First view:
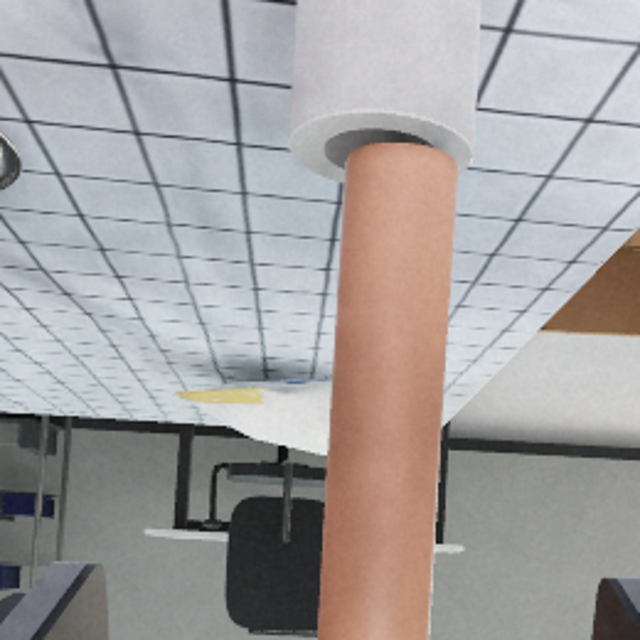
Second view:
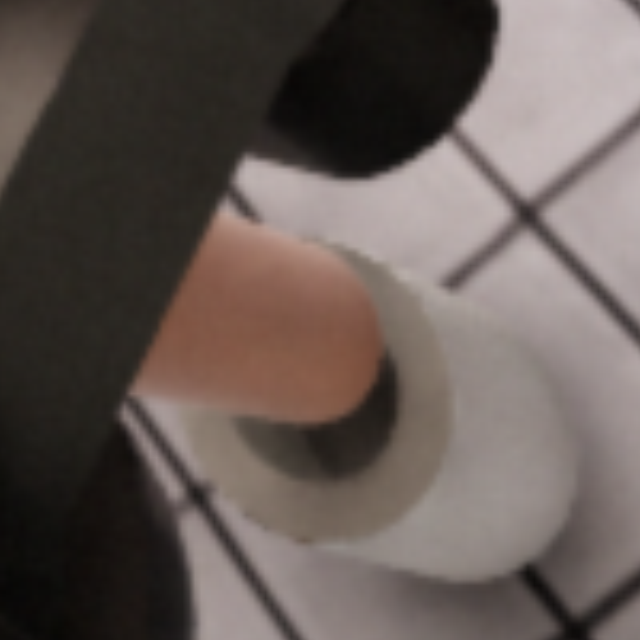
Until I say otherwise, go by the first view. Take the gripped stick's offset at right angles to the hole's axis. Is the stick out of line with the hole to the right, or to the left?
right

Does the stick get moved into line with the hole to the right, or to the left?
left

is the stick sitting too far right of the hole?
yes

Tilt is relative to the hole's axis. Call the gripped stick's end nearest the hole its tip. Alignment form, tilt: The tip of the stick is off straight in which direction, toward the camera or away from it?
The tip is off straight by 5° toward the camera.

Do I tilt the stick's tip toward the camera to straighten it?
No.

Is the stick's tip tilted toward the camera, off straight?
Yes.

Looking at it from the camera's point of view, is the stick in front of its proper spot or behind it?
front
